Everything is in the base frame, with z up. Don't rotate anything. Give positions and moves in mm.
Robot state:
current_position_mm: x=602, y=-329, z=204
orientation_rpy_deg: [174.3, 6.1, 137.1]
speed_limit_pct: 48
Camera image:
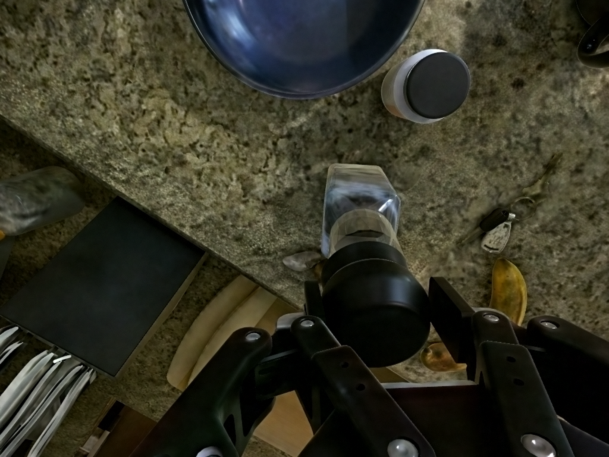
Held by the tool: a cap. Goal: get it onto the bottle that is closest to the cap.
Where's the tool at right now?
x=602, y=-329, z=204
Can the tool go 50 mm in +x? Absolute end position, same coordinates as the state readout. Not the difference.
x=652, y=-329, z=204
